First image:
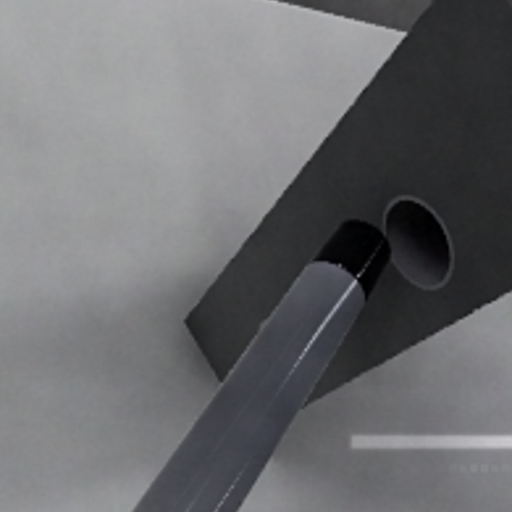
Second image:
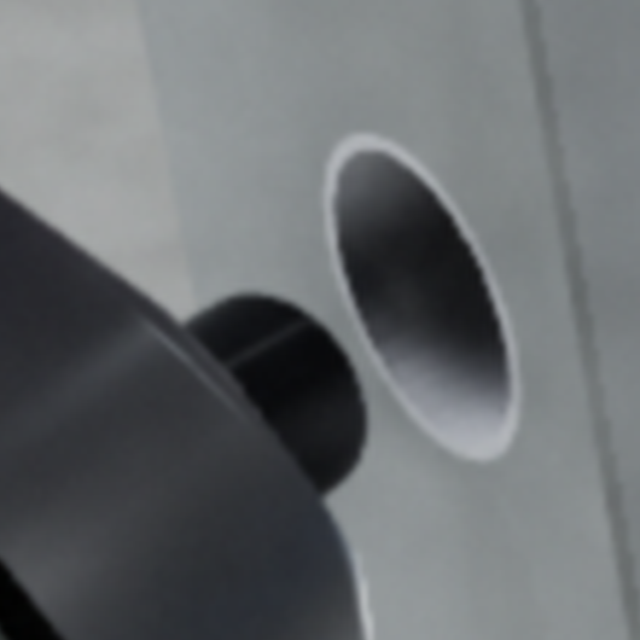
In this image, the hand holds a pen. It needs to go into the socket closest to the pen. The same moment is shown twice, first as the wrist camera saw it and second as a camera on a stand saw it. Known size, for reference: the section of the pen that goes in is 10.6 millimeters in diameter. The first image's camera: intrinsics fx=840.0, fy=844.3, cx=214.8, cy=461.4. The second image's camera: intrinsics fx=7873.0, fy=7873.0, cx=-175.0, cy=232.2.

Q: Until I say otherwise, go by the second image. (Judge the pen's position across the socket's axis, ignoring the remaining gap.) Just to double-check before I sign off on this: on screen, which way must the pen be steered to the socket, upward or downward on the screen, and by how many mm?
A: Upward, 1.1 mm

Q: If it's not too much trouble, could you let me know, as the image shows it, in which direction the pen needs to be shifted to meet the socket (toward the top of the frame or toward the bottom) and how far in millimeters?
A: Toward the top of the frame, 1.1 mm

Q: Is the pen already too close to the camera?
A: No

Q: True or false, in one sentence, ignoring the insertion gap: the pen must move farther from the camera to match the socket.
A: False, it must not move farther from the camera.

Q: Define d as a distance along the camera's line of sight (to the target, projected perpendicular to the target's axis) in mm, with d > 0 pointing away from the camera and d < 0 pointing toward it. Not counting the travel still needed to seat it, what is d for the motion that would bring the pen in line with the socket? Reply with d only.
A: -5.8

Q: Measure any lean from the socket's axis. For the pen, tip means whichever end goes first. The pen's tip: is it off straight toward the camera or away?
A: Away, by 22°.

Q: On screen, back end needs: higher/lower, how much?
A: Higher, 8°
